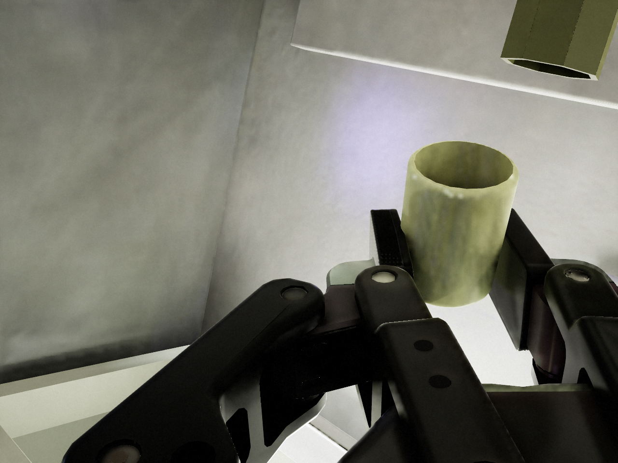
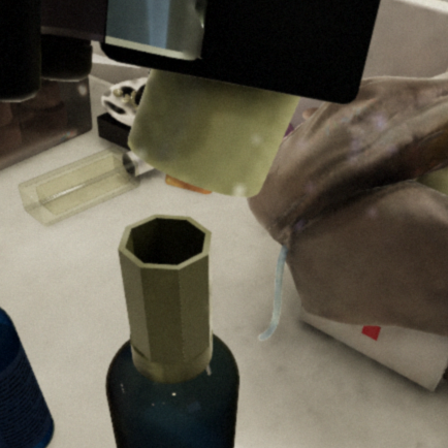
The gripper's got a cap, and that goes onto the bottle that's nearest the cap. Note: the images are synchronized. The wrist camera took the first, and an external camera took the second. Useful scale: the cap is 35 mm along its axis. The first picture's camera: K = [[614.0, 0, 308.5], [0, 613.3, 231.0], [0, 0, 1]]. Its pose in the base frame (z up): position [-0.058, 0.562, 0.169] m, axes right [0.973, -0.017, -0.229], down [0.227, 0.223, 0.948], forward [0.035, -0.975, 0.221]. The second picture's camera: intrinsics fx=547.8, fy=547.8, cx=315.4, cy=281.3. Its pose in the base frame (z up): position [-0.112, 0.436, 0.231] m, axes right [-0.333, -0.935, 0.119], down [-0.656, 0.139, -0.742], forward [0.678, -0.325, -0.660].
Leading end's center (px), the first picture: (463, 163)
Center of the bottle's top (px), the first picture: (548, 69)
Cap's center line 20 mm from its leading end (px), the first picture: (452, 234)
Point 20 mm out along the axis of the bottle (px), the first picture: (519, 160)
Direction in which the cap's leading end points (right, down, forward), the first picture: [-0.02, -0.81, -0.59]
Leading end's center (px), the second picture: (194, 170)
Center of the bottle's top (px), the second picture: (166, 240)
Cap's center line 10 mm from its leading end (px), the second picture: (212, 119)
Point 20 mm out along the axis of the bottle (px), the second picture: (160, 161)
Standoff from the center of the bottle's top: 24 mm
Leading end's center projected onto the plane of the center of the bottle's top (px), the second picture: (197, 268)
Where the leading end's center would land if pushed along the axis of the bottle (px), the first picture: (494, 58)
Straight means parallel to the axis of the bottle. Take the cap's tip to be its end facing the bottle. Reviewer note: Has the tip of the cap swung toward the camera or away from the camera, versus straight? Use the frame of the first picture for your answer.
The tip has swung 26° toward the camera.
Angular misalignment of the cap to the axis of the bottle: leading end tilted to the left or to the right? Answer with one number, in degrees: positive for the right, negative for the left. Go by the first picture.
-6
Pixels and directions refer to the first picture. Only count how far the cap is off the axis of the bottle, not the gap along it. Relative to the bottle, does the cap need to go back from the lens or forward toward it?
Forward toward the lens, 2 mm.
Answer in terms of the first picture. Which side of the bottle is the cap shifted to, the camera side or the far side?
The far side, 2 mm.
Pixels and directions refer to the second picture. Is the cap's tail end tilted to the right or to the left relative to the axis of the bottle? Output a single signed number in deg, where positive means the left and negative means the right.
-21
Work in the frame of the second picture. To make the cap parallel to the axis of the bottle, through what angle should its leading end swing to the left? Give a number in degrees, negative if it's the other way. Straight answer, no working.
-21
